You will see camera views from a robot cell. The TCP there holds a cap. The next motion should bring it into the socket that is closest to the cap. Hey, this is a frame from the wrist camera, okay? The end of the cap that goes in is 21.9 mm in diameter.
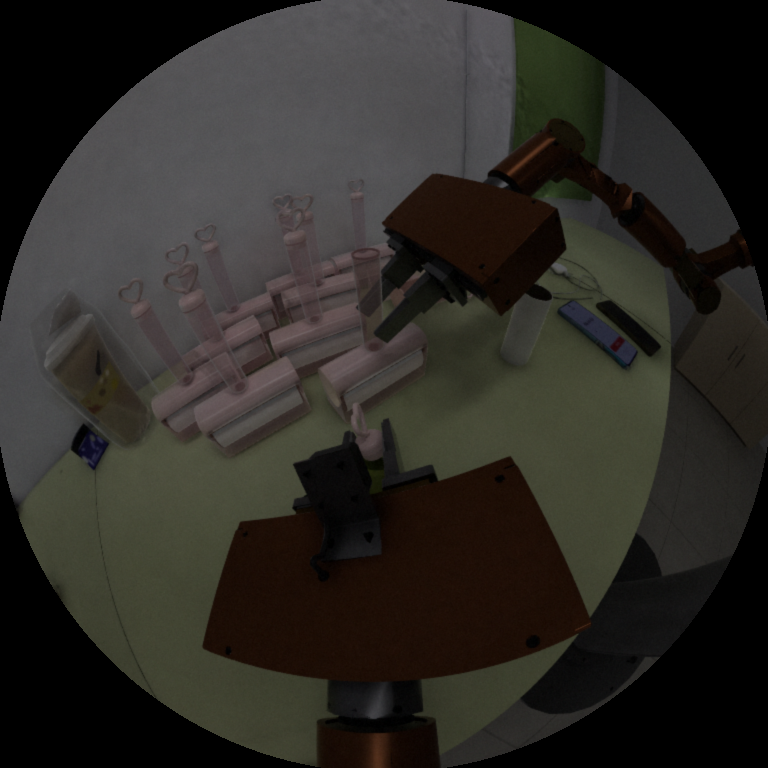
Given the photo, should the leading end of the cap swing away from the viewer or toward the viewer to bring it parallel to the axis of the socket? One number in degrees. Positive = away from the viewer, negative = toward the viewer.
-17
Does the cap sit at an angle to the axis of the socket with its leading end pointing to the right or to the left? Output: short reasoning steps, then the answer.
Leading end at x=374, y=451
30 mm back along its center line: x=358, y=421
If it were straight, that would be at x=375, y=413
The difference has a component of 16.0 px to the left
At about 1.44 px/mm, that's 16.0 / 1.44 = 11.1 mm
Its back end leans asin(11.1 / 30) = 22° that way, so its leading end points to the right
Answer: Right
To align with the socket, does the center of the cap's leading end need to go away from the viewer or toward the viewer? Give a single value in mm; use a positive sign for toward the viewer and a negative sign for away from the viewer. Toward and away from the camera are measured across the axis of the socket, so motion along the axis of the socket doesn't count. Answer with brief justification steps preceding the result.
Leading end at x=374, y=451, socket at x=376, y=463
Gap along the axis ≈ 11.3 mm
Pushed straight in, it lands at x=374, y=465
Its miss has a component of 1.8 px toward the viewer
Scale that way ≈ 0.59 px/mm
Offset = 1.8 / 0.59 = 3.1 mm
Answer: -3.1
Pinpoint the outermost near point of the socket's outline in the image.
x=376, y=470
